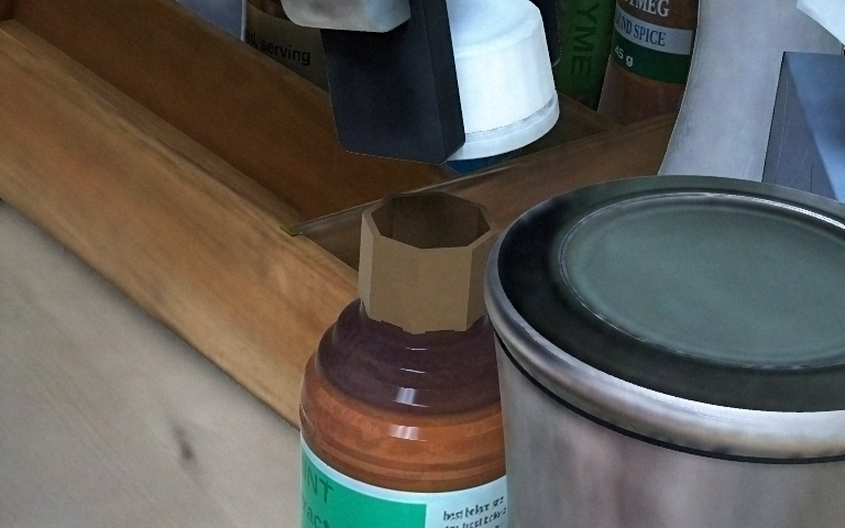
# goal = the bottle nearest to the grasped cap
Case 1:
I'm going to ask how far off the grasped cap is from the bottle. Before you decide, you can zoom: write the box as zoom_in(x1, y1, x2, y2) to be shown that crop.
zoom_in(300, 0, 730, 430)
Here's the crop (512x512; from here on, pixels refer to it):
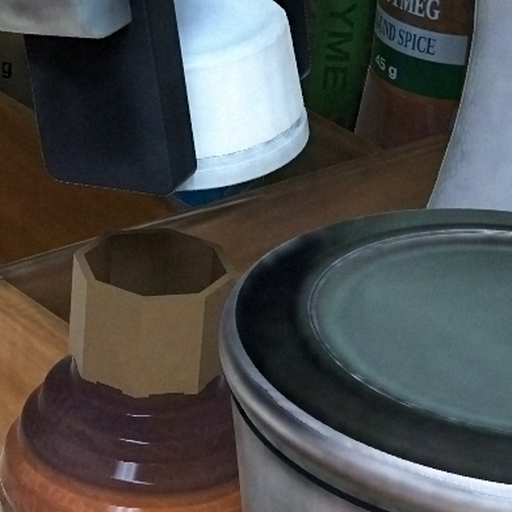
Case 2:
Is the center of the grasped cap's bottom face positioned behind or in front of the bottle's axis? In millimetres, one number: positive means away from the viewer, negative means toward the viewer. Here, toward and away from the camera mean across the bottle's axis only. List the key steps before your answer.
Lower end at [206, 145], bottle at [155, 263]
Gap along the axis ≈ 21.3 mm
Pushed straight on, it lands at [195, 275]
Its miss has a component of 8.5 px toward the viewer
Scale that way ≈ 3.06 px/mm
Offset = 8.5 / 3.06 = 2.8 mm
Answer: -2.8
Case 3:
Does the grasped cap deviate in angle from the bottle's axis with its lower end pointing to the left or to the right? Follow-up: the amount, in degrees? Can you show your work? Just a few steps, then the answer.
Lower end at [206, 145]
10 mm back along its center line: [197, 82]
If it were straight, that would be at [211, 81]
The difference has a component of 13.6 px to the left
At about 6.99 px/mm, that's 13.6 / 6.99 = 1.9 mm
Its back end leans asin(1.9 / 10) = 11° that way, so its lower end points to the right
Answer: 11 deg right
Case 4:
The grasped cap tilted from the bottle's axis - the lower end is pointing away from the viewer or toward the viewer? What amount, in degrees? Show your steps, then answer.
If it were straight, the grasped cap would be seen about 66° from end-on
It's seen about 65° from end-on
Its back end leans 66 - 65 = 1° toward the viewer, so its lower end points away from the viewer
Answer: 1 deg away
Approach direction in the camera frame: [-0.06, 0.88, 0.47]
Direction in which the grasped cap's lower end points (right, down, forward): [0.13, 0.87, 0.47]
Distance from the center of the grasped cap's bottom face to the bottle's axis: 6.7 mm
